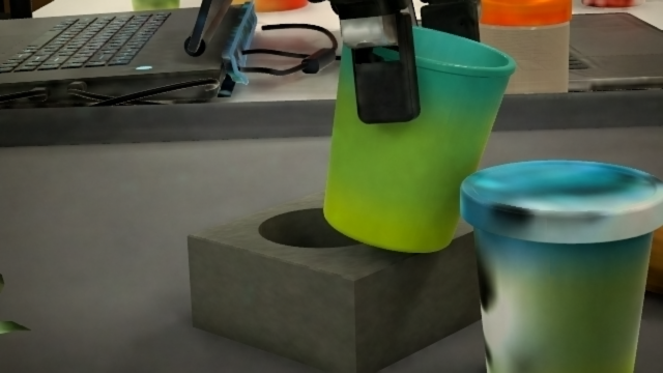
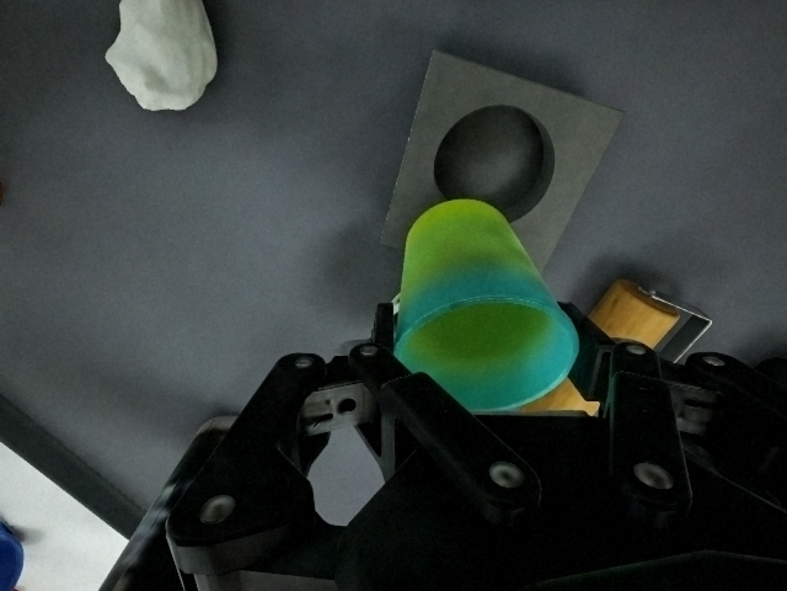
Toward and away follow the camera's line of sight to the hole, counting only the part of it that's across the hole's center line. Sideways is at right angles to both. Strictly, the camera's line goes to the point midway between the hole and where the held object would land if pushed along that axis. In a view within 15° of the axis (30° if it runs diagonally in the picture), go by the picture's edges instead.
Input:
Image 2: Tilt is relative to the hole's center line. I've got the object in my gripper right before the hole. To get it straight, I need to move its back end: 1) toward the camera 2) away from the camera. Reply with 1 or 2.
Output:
1
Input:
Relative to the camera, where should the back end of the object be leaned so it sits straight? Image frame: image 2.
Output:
Toward the camera
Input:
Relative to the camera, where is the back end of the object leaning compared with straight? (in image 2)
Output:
Away from the camera
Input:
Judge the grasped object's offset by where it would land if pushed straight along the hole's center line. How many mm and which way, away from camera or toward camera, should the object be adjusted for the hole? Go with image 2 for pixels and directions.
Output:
25.3 mm toward the camera.
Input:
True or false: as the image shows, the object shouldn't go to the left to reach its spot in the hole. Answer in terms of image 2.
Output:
True
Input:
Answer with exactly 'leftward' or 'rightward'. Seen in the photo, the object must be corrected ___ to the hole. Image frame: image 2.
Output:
rightward
